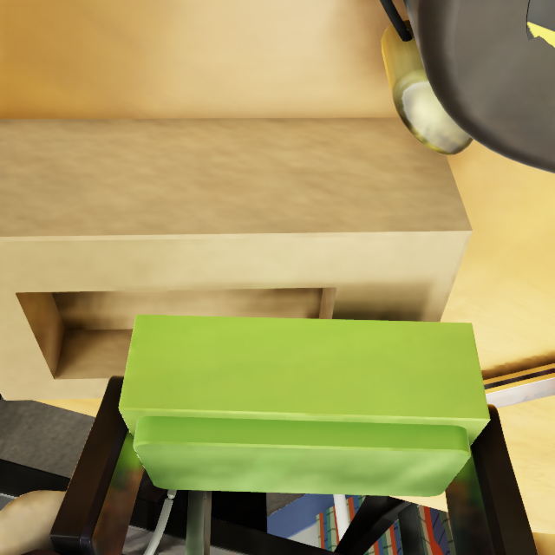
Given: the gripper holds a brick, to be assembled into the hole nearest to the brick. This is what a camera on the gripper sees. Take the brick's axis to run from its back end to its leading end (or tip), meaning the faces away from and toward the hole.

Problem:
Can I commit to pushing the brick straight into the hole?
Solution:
No. Tilt the brick's back end 4 deg right and 6 deg toward the camera, pivoting on its leading end. Move the brick 24.8 mm left and 4.1 mm away from the camera. Then guide it straight in.

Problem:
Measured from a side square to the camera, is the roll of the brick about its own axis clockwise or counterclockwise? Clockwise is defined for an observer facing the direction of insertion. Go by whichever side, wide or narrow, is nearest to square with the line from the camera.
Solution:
clockwise
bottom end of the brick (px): x=299, y=357
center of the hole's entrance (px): x=184, y=337
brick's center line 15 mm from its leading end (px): x=298, y=425
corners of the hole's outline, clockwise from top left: x=13, y=292, x=336, y=287, x=324, y=373, x=54, y=379
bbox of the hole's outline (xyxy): [13, 287, 336, 379]
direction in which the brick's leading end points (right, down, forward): [0.03, -0.81, 0.58]
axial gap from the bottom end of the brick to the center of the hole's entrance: 8.4 mm
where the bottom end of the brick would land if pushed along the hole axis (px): x=297, y=325
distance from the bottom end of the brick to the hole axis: 25.1 mm
